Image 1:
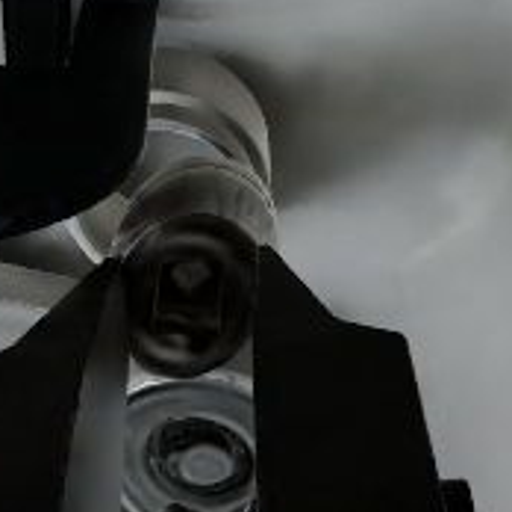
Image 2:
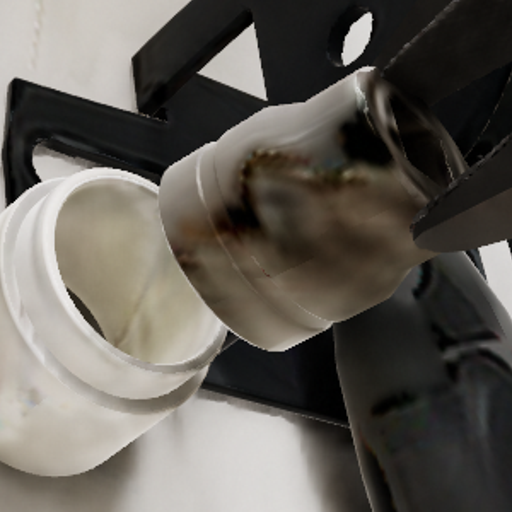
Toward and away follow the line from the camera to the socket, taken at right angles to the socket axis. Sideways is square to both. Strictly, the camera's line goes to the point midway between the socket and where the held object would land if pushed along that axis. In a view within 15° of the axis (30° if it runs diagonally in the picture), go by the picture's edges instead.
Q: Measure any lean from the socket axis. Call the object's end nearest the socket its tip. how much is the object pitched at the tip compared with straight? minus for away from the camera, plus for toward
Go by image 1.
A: -11.3°

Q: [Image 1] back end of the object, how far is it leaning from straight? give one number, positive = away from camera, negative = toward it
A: -11.3°

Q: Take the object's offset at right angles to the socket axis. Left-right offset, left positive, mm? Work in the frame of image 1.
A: -4.5 mm

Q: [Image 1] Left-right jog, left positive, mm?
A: 4.5 mm

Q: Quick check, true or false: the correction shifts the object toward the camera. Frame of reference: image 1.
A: False

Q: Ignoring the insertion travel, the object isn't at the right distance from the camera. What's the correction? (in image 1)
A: Move it farther from the camera.
